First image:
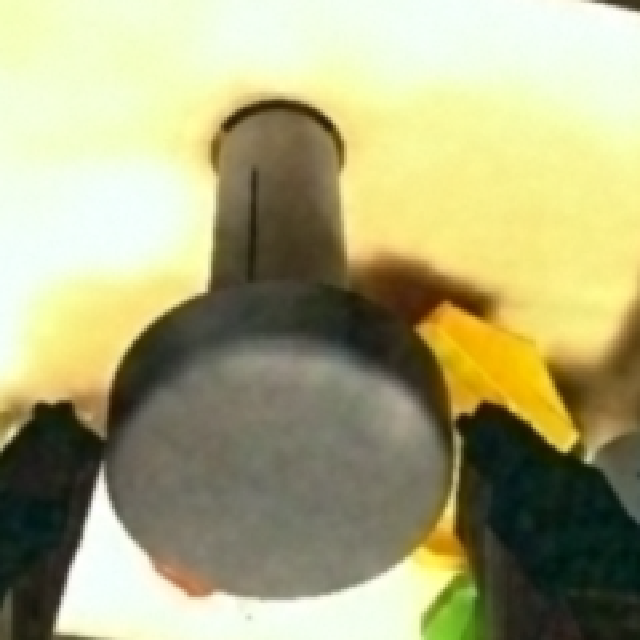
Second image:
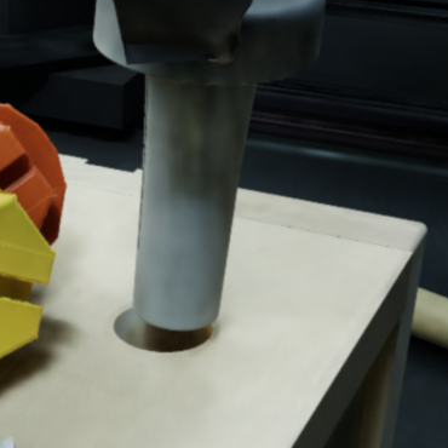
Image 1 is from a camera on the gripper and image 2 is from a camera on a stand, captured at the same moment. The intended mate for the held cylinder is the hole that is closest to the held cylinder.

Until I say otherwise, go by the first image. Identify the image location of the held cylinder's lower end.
(278, 159)
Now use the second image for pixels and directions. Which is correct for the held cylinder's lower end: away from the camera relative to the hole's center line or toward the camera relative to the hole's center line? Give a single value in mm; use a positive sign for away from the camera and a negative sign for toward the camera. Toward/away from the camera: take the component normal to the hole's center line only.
0
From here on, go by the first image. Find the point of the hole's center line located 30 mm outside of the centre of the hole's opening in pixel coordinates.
(278, 319)
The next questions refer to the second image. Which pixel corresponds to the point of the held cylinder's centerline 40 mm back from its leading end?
(201, 77)
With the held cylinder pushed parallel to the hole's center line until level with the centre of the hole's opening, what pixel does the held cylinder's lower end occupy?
(174, 327)
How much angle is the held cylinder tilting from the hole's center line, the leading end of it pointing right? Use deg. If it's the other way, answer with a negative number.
-3
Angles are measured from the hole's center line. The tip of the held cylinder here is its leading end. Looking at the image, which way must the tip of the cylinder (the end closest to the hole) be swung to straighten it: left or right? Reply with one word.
right
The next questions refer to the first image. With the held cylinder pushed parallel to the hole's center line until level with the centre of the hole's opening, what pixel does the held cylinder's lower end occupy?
(278, 142)
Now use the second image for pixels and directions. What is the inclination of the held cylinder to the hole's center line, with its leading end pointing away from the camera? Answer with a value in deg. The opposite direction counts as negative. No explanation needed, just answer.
0
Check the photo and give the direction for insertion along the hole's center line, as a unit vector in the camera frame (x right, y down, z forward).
[0.04, 0.86, 0.51]
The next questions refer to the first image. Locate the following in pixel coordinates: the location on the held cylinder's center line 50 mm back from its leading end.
(279, 448)
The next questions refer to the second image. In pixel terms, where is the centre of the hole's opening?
(162, 326)
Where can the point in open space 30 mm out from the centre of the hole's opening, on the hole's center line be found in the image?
(170, 158)
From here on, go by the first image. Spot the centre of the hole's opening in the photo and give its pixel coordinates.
(277, 155)
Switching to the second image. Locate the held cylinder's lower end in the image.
(175, 309)
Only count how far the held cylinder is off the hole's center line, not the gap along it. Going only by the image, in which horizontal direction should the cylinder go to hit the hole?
Leftward
